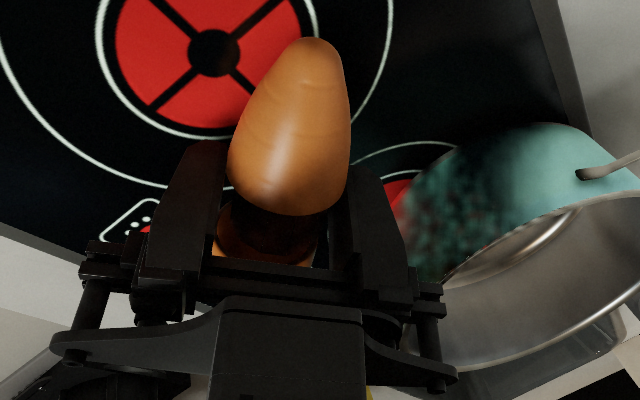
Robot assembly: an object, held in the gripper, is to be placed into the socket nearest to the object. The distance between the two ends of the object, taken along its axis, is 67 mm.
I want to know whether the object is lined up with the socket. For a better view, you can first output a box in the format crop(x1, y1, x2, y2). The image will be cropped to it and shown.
crop(100, 0, 450, 350)
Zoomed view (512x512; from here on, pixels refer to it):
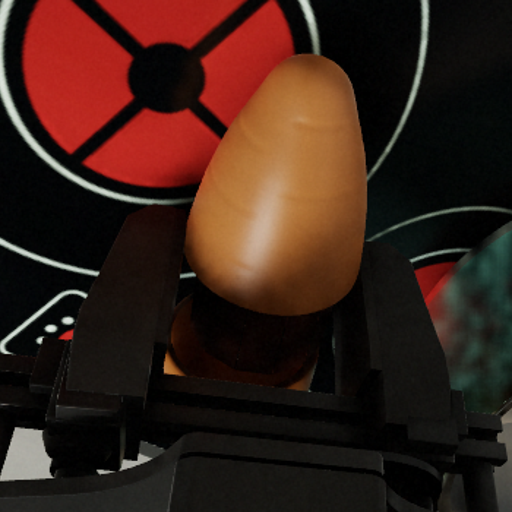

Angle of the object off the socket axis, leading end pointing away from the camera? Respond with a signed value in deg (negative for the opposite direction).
0

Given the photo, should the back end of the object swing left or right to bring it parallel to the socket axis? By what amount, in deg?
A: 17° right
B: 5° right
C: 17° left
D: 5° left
D

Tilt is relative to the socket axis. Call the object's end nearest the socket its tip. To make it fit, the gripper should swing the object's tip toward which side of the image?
Right

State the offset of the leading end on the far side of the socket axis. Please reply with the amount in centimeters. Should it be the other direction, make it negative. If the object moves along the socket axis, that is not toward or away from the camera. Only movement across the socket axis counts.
0.18

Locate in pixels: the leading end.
(256, 322)

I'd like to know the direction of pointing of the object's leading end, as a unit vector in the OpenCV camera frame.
[-0.23, 0.70, 0.67]

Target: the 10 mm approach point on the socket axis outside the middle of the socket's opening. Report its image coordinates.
(245, 304)

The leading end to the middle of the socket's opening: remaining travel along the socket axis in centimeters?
0.28 cm

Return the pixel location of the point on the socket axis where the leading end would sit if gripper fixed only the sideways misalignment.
(243, 326)

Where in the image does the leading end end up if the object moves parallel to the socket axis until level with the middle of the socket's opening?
(255, 330)
